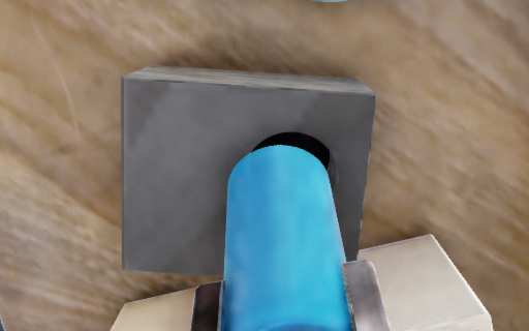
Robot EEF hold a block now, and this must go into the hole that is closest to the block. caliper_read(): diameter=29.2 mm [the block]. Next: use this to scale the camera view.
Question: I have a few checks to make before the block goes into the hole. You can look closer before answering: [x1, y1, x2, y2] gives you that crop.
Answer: [170, 41, 460, 331]
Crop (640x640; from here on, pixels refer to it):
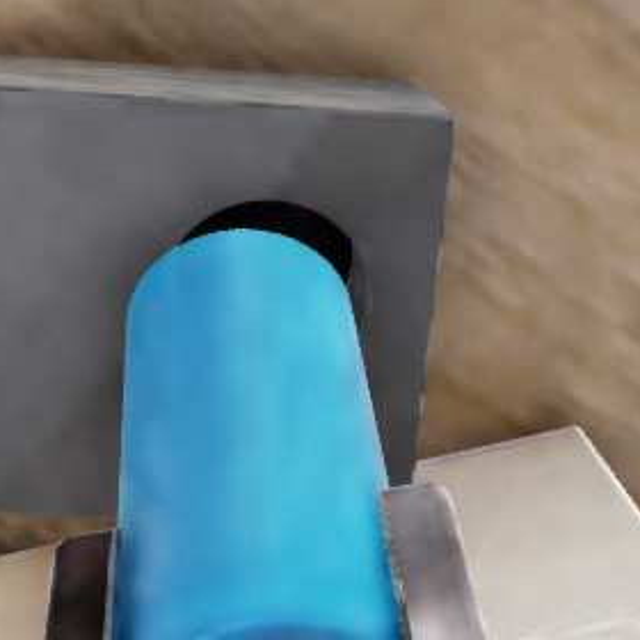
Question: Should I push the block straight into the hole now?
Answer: Not yet. Tilt the block's rear end 20.3 degrees to the near side, pivoting on its leading end. Shift the block 3.8 mm right and 1.8 mm to the far side. Then guide it straight in.
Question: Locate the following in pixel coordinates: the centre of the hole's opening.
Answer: (265,303)
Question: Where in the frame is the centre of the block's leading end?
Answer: (239,320)
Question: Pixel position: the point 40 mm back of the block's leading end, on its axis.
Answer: (258,557)
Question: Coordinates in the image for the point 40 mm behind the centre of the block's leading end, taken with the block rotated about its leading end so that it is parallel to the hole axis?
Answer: (242,443)
